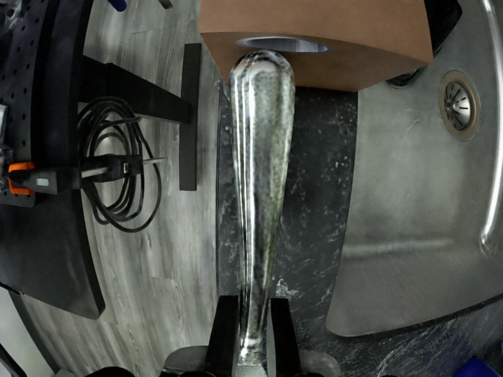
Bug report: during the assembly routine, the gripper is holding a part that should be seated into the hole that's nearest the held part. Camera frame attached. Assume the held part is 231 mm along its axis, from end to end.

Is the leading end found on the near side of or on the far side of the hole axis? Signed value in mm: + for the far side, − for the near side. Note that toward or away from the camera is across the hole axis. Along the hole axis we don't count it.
4
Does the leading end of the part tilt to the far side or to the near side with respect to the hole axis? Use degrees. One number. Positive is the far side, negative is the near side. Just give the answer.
5
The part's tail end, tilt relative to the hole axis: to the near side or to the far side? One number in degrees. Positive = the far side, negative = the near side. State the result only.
-5
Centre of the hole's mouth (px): (286, 45)
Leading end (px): (264, 50)
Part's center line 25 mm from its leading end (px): (262, 119)
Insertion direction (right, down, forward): [0.03, -0.98, -0.21]
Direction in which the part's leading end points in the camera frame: [0.04, -0.99, -0.12]
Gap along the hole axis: 1 mm
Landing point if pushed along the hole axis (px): (264, 48)
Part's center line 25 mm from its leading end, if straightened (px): (262, 120)
